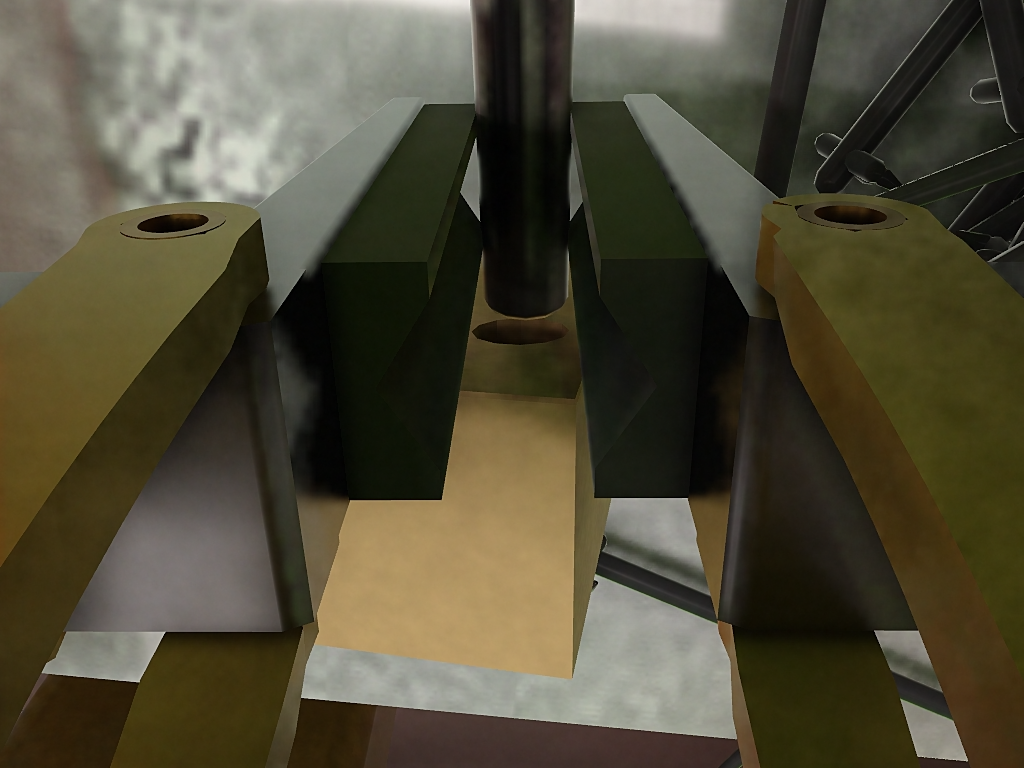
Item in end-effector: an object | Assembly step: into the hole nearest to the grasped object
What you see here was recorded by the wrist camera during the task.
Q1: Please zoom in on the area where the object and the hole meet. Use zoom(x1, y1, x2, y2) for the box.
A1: zoom(290, 70, 710, 490)
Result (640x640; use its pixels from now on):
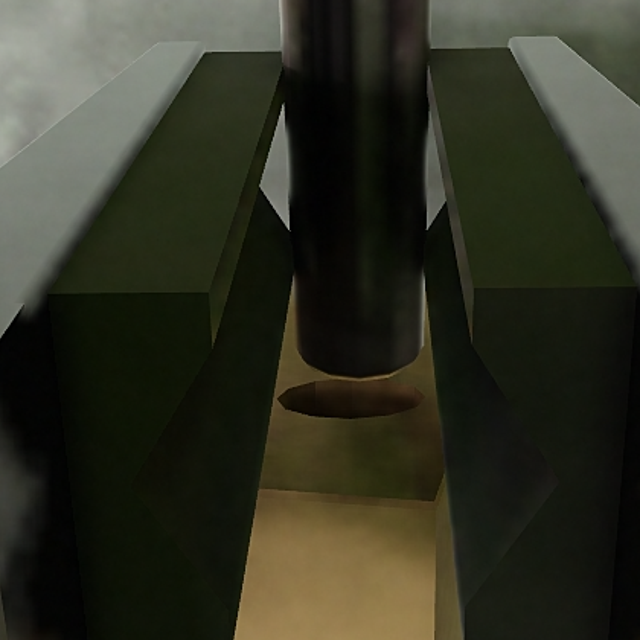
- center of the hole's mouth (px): [351, 397]
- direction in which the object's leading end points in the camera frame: [0.02, 0.78, 0.62]
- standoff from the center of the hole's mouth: 3.5 mm
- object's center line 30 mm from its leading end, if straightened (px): [356, 44]
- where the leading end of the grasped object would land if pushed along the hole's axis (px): [359, 391]
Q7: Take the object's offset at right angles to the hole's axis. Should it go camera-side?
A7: Yes.
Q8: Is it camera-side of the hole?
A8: No.
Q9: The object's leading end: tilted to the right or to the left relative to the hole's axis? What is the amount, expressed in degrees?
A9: 0 degrees
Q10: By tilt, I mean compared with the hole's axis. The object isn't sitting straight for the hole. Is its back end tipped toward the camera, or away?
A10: Toward
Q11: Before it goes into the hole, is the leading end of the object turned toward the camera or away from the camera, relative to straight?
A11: away
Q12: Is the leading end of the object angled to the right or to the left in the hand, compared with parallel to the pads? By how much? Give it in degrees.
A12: 0 degrees
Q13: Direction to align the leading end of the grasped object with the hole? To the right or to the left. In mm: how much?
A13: left, 0.9 mm
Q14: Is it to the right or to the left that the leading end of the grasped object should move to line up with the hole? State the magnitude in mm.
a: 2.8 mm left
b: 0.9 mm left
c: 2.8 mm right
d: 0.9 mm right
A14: b
